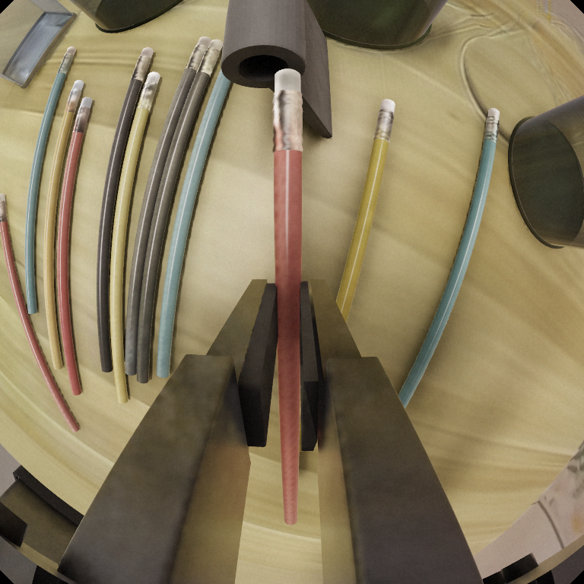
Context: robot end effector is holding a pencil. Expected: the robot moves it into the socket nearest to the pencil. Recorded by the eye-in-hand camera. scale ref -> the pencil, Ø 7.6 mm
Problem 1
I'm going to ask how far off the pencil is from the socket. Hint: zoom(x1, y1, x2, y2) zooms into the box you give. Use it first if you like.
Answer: zoom(200, 40, 350, 190)
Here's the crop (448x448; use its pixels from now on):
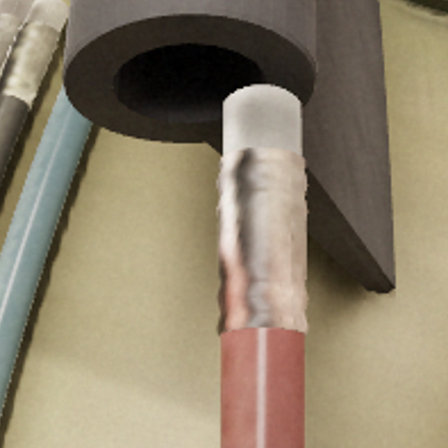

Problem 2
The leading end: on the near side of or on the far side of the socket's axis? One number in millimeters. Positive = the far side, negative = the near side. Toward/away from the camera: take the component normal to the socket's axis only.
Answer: 0.2

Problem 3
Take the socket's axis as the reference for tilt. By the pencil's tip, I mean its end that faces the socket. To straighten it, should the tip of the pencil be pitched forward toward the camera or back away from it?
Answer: The tip should be pitched back away from the camera.

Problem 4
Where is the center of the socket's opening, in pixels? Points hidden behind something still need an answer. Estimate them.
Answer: [189, 85]

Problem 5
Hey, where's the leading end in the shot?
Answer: [262, 97]

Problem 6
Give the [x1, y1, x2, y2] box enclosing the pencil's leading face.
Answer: [223, 80, 300, 112]

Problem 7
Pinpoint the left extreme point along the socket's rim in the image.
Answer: [112, 89]

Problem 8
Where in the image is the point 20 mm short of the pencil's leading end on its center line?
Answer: [262, 302]

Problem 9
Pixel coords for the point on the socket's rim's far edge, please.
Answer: [191, 122]

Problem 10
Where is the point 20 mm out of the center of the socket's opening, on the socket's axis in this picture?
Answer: [185, 281]

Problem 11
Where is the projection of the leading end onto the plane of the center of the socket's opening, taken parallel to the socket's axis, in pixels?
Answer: [262, 86]

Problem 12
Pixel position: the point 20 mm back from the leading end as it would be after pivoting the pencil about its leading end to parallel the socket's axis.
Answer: [263, 295]
